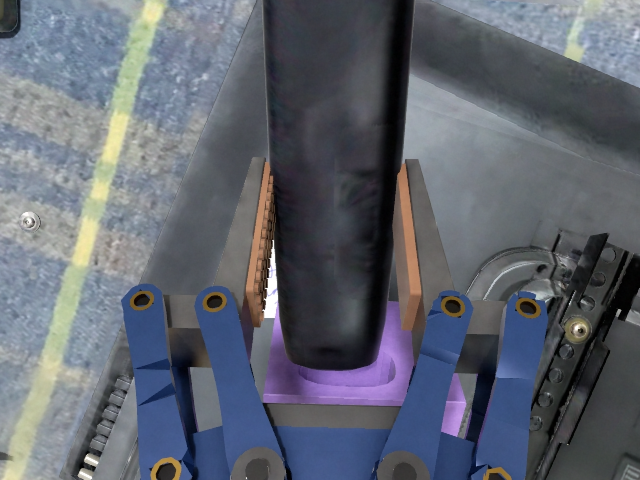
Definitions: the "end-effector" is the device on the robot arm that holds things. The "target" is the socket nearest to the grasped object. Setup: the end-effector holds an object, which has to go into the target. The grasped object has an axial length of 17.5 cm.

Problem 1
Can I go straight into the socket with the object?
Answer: No. Tilt the object's tail end 5 degrees farther from the camera, pivoting on its leading end. Shift the object 0.0070 m right and 0.0022 m farther from the camera. Then slide it straight in.

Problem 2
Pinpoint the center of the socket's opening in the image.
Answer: [346, 365]

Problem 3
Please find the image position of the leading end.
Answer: [331, 355]

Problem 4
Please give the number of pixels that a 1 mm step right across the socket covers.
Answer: 2.1

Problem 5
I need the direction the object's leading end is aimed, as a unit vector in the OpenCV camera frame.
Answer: [0.00, 0.81, 0.58]

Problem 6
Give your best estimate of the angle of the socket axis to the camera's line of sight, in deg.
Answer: 45 degrees

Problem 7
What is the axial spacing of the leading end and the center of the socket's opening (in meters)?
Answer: 0.0074 m

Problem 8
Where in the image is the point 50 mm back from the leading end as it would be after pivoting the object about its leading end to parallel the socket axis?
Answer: [337, 265]

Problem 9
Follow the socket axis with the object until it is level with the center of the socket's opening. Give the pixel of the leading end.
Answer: [330, 367]
